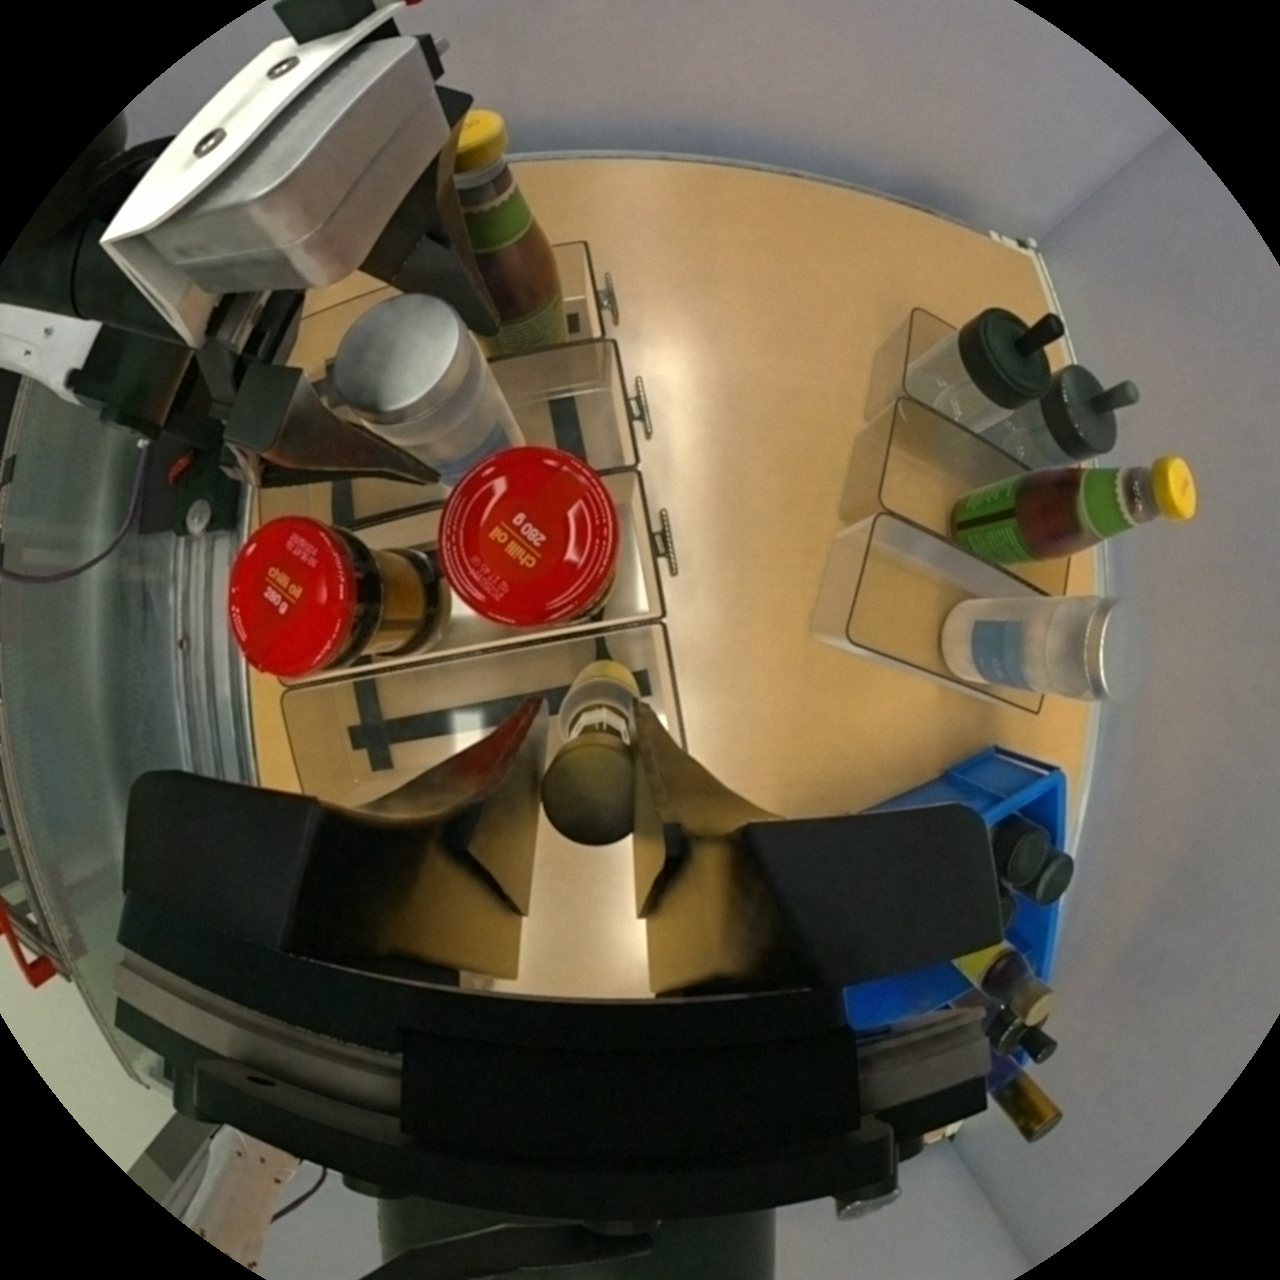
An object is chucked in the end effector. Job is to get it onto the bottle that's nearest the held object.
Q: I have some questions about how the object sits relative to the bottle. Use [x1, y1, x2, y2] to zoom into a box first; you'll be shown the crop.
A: [510, 660, 670, 820]
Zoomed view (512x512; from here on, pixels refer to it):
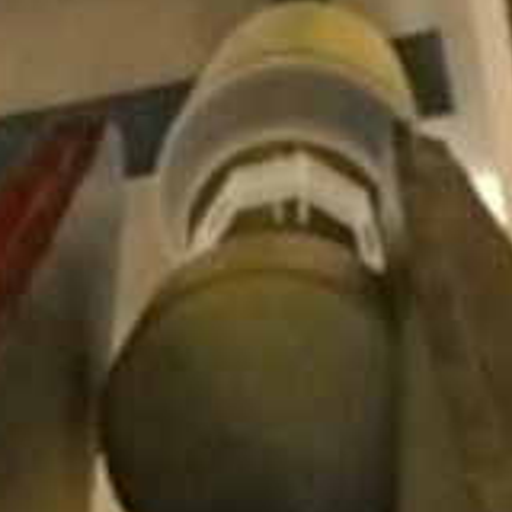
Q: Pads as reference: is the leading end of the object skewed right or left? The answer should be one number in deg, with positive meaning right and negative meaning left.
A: -1
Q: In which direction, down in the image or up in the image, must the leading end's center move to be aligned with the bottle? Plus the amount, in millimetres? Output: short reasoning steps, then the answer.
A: Leading end at (278, 382), bottle at (286, 277)
Gap along the axis ≈ 31.2 mm
Pushed straight on, it lands at (287, 292)
Its miss has a component of 15.4 px down in the image
Scale that way ≈ 9.06 px/mm
Offset = 15.4 / 9.06 = 1.7 mm
=> 1.7 mm up
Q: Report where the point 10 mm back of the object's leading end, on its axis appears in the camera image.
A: (274, 411)
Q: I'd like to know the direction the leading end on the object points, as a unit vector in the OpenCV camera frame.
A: [-0.05, 0.03, 1.00]
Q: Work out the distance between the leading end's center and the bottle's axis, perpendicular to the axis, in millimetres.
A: 1.7
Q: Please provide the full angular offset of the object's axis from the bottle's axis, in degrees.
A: 4
